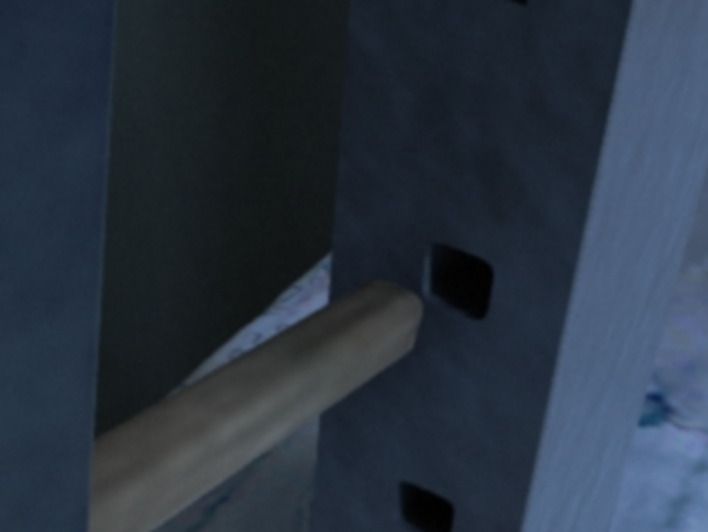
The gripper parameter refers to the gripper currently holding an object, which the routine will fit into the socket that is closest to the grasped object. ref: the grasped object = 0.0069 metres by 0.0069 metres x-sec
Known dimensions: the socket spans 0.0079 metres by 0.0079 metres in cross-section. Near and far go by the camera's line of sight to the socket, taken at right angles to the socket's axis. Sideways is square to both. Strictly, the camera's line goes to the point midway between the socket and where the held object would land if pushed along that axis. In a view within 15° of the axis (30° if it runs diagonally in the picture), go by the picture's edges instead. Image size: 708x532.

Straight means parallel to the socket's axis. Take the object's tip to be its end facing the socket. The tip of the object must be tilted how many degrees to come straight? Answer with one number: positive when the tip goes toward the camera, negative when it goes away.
+11°
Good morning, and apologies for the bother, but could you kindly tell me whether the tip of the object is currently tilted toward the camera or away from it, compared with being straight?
Away
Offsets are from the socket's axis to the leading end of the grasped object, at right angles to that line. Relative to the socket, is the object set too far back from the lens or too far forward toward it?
Too far back from the lens, 4.4 mm.
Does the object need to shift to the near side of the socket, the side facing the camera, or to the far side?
near
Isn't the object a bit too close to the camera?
No
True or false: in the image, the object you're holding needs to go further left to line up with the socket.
False
